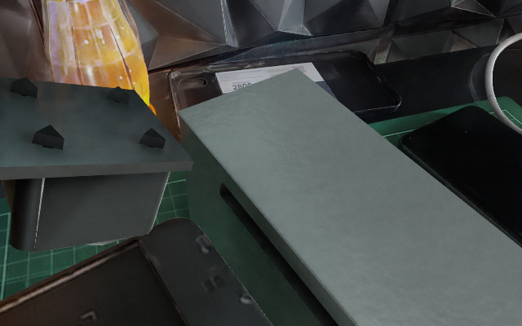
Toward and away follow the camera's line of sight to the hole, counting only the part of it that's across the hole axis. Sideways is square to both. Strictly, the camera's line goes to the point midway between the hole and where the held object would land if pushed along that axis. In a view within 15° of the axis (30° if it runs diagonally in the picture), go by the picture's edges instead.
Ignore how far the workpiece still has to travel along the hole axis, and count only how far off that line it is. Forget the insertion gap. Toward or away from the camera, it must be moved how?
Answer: Toward the camera
